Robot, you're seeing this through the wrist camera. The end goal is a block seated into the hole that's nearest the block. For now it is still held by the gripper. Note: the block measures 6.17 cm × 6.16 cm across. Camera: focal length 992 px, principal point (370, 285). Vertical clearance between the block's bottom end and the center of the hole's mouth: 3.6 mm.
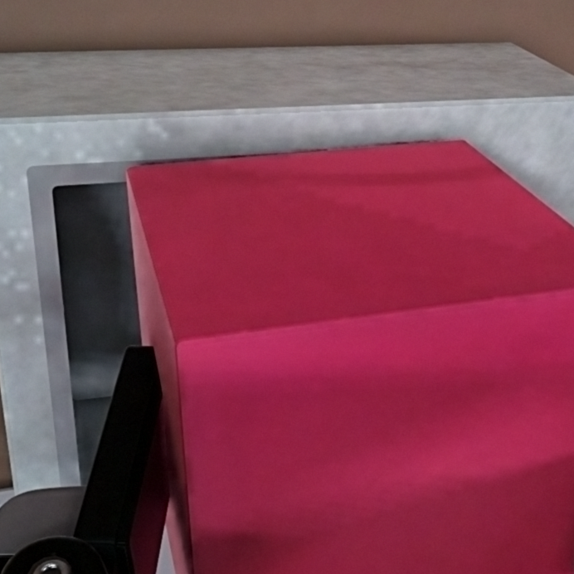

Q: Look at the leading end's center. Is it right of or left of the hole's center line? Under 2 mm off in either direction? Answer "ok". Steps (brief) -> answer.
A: Leading end at (305, 306), hole at (241, 333)
Gap along the axis ≈ 3.6 mm
Pushed straight in, it lands at (300, 297)
Its miss has a component of 68.4 px right
Scale that way ≈ 5.22 px/mm
Offset = 68.4 / 5.22 = 13.1 mm
Final answer: Right
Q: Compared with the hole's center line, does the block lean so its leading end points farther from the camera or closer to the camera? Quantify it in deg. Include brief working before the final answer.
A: If it were straight, the block would be seen about 31° from end-on
It's seen about 31° from end-on
Its rear end leans 31 - 31 = 0°
Final answer: 0°
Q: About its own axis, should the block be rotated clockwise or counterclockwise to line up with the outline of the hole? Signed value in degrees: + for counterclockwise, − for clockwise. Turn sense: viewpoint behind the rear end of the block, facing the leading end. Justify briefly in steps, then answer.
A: Across its leading end, its midline runs from (140, 327) to (455, 287)
Matched to the hole, that would run from (139, 322) to (455, 291)
So it's rolled about 2° counterclockwise
Final answer: -2
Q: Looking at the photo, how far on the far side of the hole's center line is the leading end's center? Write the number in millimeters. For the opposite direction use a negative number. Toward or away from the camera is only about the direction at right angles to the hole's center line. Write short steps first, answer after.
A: Leading end at (305, 306), hole at (241, 333)
Gap along the axis ≈ 3.6 mm
Pushed straight in, it lands at (300, 297)
Its miss has a component of 7.1 px closer to the camera
Scale that way ≈ 4.47 px/mm
Offset = 7.1 / 4.47 = 1.6 mm
Final answer: -1.6
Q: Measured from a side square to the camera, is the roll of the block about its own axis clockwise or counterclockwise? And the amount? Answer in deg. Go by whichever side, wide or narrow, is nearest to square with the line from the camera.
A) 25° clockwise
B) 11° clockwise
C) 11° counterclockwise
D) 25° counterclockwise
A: A
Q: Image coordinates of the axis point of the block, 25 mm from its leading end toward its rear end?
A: (341, 372)
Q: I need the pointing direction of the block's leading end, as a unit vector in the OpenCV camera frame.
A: [-0.30, -0.43, 0.85]
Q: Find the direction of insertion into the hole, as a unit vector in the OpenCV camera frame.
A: [-0.30, -0.43, 0.85]
